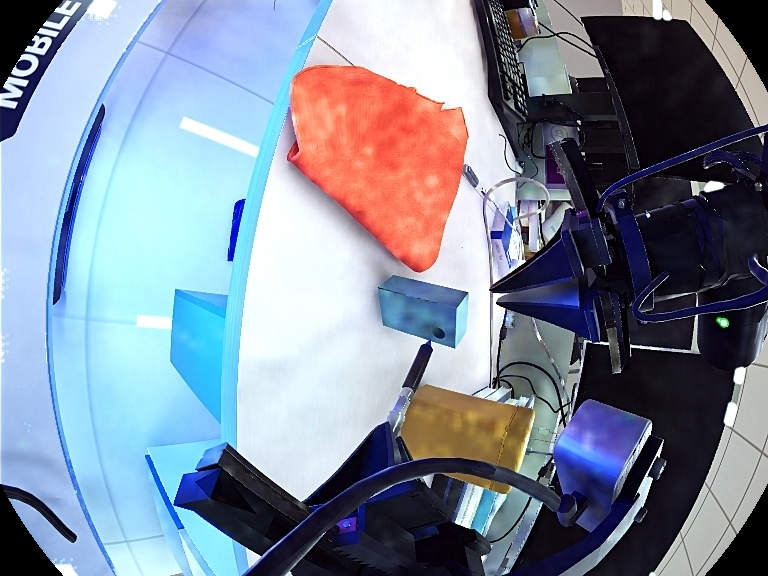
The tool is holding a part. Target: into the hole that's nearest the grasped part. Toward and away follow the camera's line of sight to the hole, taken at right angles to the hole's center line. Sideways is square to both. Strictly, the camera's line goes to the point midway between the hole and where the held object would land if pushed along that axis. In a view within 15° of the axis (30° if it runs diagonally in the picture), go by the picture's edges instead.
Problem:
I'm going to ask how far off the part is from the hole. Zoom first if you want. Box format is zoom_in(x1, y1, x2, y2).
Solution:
zoom_in(380, 290, 480, 390)
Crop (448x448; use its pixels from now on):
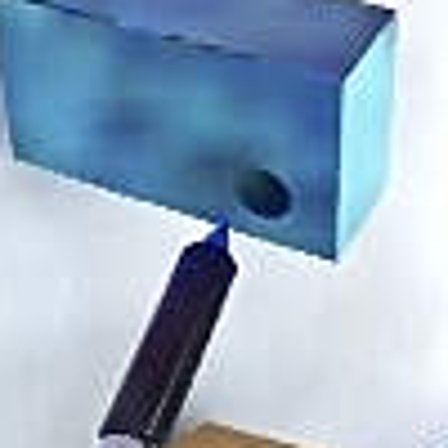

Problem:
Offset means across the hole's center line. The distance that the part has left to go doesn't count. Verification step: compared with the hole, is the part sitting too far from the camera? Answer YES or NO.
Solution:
YES

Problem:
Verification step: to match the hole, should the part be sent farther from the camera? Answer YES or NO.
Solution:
NO

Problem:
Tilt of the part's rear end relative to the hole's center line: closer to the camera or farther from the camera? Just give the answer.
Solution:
closer

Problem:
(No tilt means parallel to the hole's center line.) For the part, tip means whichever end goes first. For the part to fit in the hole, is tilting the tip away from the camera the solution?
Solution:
No

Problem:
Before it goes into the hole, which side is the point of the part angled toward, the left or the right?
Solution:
It's angled toward the left.

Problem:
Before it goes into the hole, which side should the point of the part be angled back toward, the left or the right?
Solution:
It should be angled back toward the right.
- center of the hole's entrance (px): [262, 193]
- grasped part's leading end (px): [225, 223]
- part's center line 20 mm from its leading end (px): [191, 302]
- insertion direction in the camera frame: [0.57, -0.47, 0.68]
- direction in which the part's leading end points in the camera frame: [0.38, -0.50, 0.78]
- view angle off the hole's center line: 46 degrees
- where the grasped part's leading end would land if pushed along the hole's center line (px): [241, 202]
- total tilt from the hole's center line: 12 degrees
